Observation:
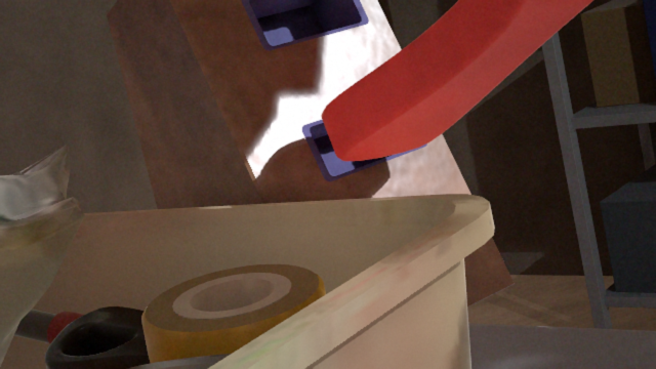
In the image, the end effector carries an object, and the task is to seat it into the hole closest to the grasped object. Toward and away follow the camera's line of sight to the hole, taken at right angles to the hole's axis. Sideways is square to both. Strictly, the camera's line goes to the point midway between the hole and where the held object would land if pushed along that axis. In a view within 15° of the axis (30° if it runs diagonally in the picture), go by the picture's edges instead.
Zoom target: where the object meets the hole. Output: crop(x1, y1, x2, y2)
crop(230, 0, 580, 350)
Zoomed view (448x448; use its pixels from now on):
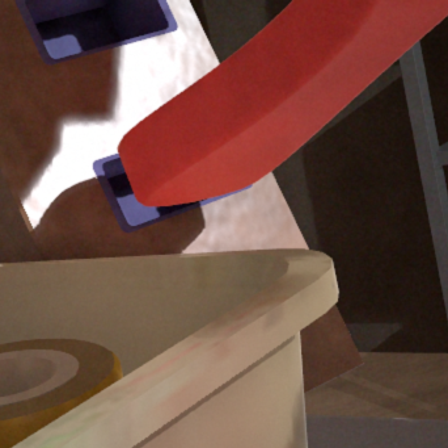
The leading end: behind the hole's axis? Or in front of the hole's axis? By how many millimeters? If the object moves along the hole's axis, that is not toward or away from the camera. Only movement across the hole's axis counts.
In front, 4.9 mm
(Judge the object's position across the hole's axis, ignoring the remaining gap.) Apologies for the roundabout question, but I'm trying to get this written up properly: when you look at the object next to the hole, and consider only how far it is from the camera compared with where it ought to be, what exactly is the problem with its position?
It's too close to the camera
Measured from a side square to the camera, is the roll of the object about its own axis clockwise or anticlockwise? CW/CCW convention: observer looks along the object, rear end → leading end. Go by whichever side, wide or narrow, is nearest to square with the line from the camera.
Clockwise
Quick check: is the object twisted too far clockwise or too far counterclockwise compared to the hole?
clockwise
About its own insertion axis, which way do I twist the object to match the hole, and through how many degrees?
Counterclockwise, through 8 degrees.
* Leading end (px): x=175, y=175
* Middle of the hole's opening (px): x=175, y=174
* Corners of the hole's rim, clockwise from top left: x=100, y=163, x=217, y=124, x=246, y=184, x=130, y=227
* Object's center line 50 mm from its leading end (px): x=292, y=66
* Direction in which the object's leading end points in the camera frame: [-0.44, 0.40, 0.80]
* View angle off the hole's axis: 39°
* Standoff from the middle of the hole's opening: 6.0 mm
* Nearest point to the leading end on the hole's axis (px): x=188, y=165
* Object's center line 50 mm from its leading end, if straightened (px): x=303, y=85
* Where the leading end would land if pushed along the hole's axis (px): x=162, y=185
